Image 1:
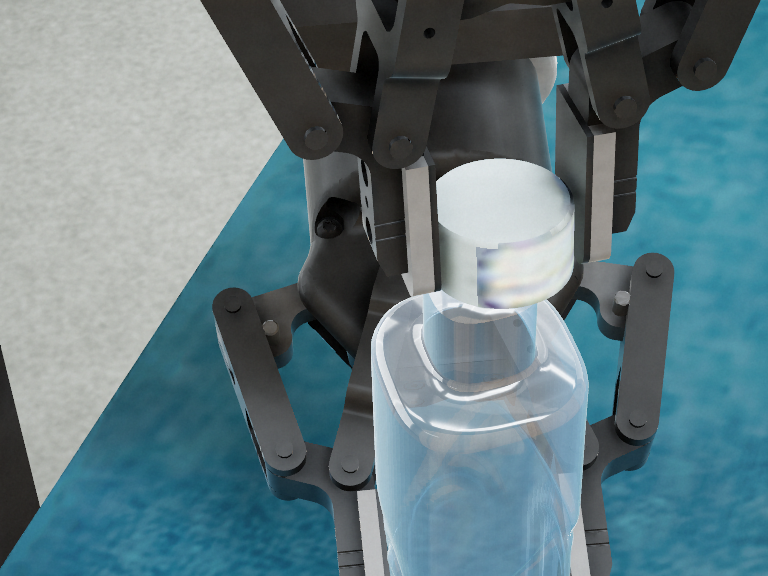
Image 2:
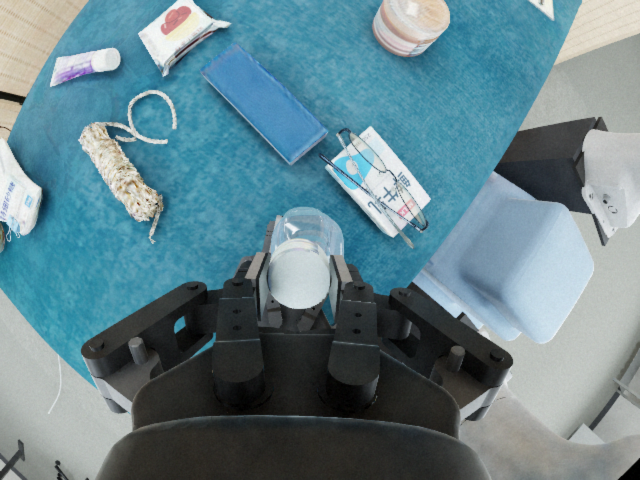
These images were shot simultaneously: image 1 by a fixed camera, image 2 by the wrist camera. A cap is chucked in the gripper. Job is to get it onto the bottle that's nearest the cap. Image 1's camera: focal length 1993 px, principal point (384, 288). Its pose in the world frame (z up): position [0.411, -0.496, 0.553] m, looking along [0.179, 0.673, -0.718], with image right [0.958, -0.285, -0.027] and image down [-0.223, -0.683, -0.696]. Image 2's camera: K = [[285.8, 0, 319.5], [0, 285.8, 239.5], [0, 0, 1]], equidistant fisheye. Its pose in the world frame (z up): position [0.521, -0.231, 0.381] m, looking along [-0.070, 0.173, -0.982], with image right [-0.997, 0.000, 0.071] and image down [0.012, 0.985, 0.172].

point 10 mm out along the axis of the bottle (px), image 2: (309, 267)
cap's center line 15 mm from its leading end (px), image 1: (499, 210)
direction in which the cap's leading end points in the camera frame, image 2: [-0.06, -0.30, 0.95]
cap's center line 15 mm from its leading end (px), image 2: (299, 278)
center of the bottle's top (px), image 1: (479, 279)
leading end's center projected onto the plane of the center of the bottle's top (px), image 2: (299, 266)
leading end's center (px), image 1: (500, 262)
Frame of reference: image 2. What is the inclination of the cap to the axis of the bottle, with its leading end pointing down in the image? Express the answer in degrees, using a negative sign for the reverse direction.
-8
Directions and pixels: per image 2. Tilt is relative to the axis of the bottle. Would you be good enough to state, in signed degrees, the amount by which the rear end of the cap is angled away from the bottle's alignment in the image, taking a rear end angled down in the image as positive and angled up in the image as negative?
+8°
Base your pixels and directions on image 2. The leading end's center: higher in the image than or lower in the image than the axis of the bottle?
lower
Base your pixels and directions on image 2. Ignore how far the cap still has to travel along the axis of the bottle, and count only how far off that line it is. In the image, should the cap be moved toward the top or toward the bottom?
Top
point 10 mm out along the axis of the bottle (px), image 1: (480, 249)
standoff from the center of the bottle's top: 2.3 mm
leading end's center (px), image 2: (299, 267)
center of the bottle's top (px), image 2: (309, 263)
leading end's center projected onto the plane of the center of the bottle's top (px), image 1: (500, 269)
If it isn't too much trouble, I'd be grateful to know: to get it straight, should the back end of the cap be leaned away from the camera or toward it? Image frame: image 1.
Toward
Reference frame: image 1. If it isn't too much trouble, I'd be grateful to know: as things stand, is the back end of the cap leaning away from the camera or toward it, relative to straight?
Away
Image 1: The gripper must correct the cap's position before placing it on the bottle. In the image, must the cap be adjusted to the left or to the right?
To the left
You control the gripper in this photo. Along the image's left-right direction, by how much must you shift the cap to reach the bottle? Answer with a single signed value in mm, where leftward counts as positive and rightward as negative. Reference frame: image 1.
+4.8 mm
